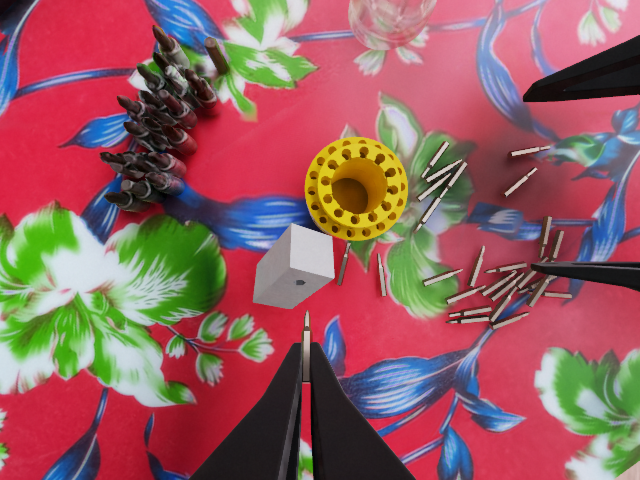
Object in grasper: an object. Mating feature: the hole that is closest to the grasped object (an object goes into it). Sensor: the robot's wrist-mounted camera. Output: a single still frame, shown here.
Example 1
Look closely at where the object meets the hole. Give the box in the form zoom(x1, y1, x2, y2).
zoom(240, 250, 380, 390)
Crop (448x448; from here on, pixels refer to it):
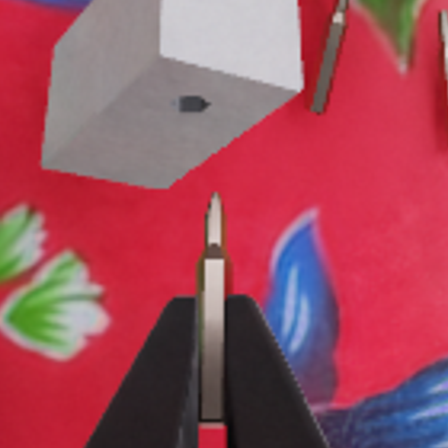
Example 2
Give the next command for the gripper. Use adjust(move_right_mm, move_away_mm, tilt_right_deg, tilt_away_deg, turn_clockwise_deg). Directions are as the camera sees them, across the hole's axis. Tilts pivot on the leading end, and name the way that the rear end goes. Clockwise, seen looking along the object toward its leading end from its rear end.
adjust(-3.6, -0.2, 1, -1, 0)
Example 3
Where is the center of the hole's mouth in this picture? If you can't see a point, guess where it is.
(189, 104)
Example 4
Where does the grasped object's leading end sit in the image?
(215, 193)
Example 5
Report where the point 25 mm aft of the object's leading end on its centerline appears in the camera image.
(212, 406)
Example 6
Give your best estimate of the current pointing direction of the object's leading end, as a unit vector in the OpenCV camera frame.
[-0.01, -0.84, 0.55]
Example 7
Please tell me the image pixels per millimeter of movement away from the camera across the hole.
3.2
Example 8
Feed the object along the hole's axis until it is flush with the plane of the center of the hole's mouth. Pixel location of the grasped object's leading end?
(215, 105)
